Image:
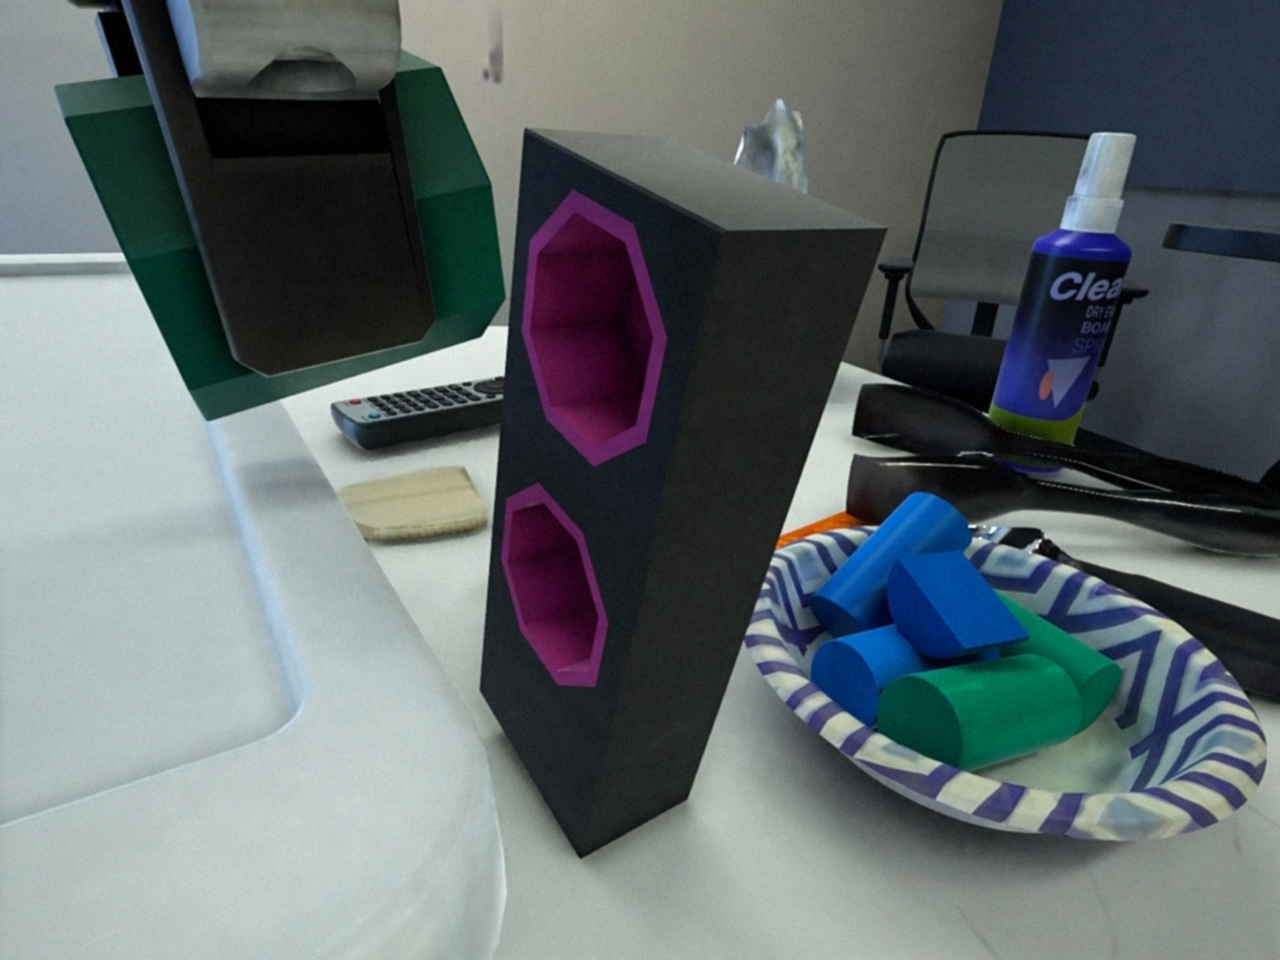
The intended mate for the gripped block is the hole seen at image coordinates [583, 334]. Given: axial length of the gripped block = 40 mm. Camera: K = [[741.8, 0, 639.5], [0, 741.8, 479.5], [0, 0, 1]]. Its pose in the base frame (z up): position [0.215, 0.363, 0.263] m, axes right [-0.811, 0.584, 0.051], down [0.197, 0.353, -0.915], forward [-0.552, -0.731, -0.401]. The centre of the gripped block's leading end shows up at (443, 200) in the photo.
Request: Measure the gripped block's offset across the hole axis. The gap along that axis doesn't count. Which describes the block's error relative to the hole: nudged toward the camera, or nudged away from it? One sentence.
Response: It's nudged toward the camera.
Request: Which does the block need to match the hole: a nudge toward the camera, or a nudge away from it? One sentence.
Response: It needs a nudge away from the camera.
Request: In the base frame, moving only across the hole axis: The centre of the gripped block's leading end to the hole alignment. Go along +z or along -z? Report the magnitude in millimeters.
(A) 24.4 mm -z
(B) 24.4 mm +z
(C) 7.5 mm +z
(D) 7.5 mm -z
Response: A
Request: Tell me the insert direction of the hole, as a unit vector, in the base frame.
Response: [-1.00, 0.00, 0.00]
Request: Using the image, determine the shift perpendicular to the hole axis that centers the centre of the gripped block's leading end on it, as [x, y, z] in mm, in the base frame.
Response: [0.0, -10.1, -24.4]
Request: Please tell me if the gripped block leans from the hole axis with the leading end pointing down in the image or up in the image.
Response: up
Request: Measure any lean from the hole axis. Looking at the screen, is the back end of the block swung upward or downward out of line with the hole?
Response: downward
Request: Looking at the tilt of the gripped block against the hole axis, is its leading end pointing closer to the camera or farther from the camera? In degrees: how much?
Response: 4° closer
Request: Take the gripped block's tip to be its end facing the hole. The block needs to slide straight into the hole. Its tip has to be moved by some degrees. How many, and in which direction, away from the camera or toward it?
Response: 4 degrees, away from the camera.
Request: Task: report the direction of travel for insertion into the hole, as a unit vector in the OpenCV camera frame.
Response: [0.81, -0.20, 0.55]
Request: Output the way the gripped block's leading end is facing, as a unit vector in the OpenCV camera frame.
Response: [0.83, -0.37, 0.43]
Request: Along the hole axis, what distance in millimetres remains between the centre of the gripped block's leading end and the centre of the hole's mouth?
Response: 30.7 mm
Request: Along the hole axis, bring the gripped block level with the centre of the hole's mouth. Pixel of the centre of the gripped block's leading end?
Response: (618, 202)
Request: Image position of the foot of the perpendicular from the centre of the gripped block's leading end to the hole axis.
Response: (427, 350)
